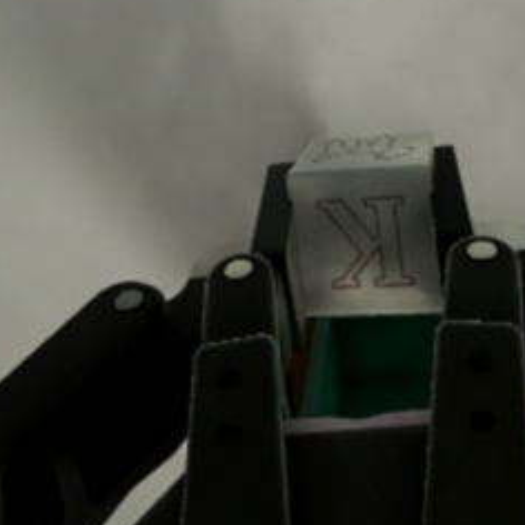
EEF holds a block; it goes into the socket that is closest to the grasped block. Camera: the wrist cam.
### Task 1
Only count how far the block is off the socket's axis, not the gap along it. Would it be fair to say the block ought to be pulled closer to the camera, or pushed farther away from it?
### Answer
pulled
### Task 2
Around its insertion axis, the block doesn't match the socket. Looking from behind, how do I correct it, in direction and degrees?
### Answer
Counter-clockwise by 2.5°
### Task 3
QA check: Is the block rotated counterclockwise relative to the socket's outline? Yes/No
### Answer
No
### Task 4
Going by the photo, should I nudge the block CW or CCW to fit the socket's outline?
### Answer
Nudge it 2.5° CCW.
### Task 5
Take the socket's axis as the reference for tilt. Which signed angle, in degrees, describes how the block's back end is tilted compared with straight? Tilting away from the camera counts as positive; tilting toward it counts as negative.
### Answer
+11.6°
